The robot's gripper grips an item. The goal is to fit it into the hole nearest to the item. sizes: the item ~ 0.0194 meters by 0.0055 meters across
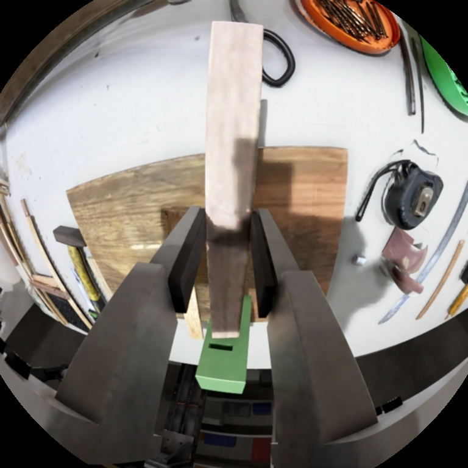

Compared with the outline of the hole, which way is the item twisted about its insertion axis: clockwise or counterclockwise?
It's twisted counterclockwise.
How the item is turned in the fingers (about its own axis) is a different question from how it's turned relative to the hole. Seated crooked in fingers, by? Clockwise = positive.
-6°
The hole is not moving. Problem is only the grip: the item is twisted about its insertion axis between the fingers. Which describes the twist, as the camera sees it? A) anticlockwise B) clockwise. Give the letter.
A
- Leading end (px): (225, 334)
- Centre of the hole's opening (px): (220, 346)
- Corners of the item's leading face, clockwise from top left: (212, 332), (238, 331), (239, 337), (212, 338)
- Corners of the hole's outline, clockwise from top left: (209, 341), (233, 344), (232, 351), (208, 347)
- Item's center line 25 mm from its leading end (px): (225, 315)
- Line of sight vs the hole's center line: 26°
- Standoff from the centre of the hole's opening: 24.4 mm
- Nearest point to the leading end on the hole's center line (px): (220, 332)
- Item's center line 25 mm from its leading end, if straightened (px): (225, 315)
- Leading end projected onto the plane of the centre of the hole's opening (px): (225, 348)
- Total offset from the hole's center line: 4.6 mm
